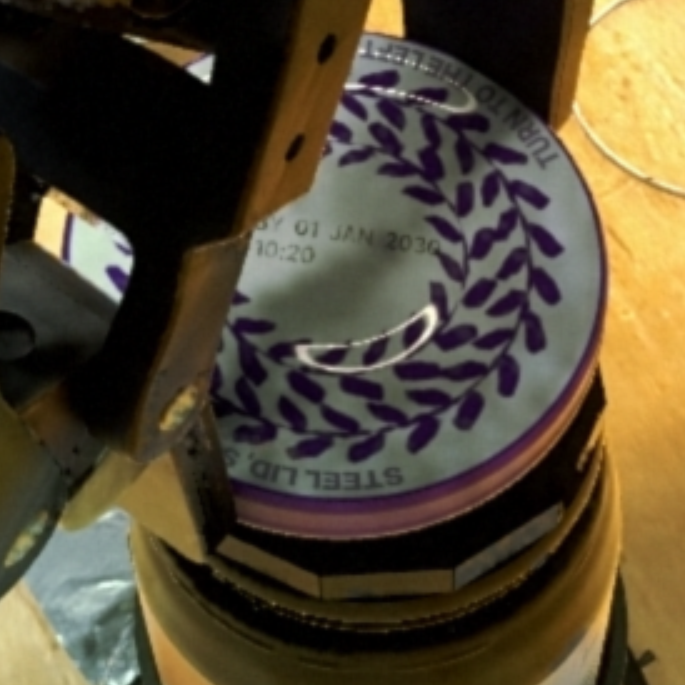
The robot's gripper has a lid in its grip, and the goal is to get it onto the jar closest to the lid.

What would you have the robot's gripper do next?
Swing the lid's back end 4° left and 9° away from the camera, pivoting on its leading end. Shift the lid 4.0 mm right and 2.5 mm towards the camera. Then push it straight on.
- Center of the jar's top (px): (368, 363)
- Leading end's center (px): (332, 276)
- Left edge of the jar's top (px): (135, 371)
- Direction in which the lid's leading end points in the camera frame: [-0.01, 0.53, 0.85]
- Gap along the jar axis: 15.4 mm
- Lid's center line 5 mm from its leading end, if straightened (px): (330, 251)
